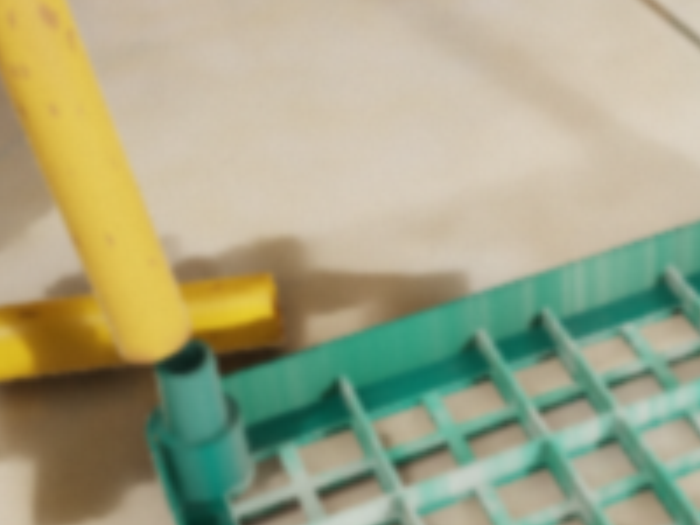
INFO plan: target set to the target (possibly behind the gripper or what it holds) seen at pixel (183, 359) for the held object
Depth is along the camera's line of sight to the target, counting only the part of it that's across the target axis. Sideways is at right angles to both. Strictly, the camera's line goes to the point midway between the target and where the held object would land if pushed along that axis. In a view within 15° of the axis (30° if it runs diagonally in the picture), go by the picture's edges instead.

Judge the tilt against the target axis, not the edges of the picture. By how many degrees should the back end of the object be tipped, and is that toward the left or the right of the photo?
7°, toward the right.

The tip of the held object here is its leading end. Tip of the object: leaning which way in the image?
Right

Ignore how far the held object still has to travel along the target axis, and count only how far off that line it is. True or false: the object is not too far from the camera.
False

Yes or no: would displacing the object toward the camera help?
Yes
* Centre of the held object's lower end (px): [155, 336]
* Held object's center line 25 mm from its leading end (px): [126, 264]
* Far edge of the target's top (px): [178, 340]
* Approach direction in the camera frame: [0.02, 0.83, 0.56]
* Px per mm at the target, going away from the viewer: 2.5
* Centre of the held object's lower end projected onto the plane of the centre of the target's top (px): [159, 353]
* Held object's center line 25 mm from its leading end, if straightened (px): [138, 263]
